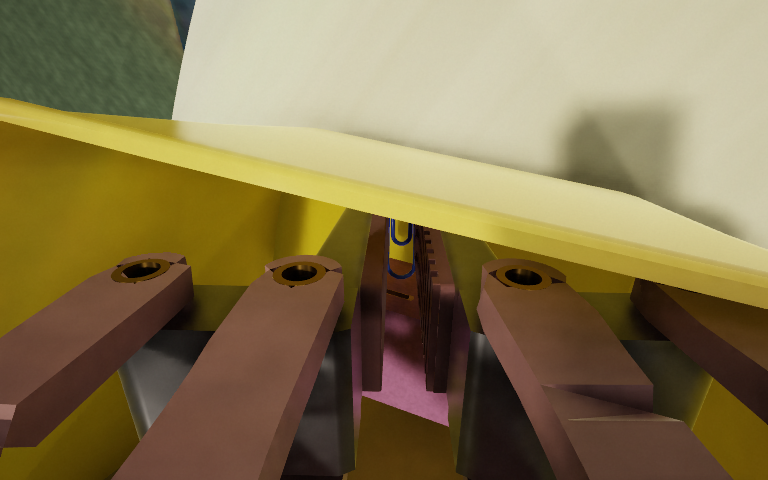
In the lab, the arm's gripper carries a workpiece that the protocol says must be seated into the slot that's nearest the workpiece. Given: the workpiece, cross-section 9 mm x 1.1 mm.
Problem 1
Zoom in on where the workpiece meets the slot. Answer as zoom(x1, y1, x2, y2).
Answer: zoom(330, 200, 450, 320)
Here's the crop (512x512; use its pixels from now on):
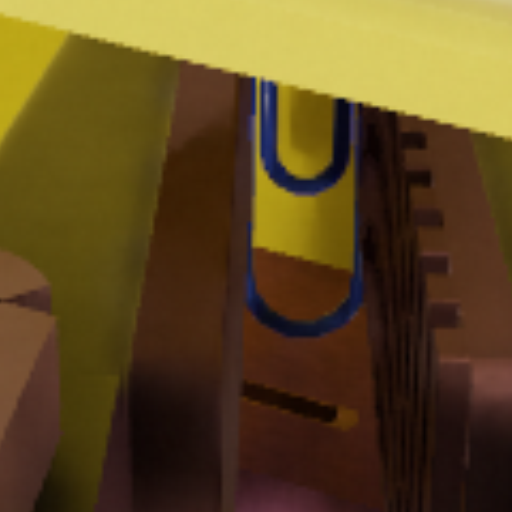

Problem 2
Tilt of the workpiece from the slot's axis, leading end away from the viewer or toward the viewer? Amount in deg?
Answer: Toward, 11 degrees

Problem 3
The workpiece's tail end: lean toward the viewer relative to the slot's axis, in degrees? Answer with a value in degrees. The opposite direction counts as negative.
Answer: -11

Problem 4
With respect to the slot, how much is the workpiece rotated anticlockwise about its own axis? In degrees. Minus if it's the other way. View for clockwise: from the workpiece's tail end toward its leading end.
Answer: +11

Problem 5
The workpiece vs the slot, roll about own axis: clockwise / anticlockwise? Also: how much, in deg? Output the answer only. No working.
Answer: Anticlockwise, 11 degrees

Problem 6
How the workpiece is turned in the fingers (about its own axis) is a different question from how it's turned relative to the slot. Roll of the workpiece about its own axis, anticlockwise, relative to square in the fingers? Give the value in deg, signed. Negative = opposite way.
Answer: -4

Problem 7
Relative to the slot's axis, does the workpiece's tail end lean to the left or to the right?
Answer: Left

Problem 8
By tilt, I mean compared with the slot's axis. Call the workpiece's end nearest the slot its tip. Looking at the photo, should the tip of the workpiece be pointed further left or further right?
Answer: It should be pointed further left.

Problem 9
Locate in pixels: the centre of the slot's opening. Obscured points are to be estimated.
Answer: x=263, y=394

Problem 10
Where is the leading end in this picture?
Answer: x=301, y=338

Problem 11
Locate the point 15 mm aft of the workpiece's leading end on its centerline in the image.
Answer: x=305, y=110

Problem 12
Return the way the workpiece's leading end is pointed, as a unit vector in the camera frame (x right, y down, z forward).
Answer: [-0.01, 0.99, 0.10]

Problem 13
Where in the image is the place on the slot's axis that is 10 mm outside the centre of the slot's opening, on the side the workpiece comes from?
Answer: x=290, y=256

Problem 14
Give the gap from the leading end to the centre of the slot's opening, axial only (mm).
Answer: 5 mm

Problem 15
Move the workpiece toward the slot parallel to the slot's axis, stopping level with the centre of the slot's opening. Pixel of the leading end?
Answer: x=289, y=401

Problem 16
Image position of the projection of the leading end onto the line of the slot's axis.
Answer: x=275, y=331
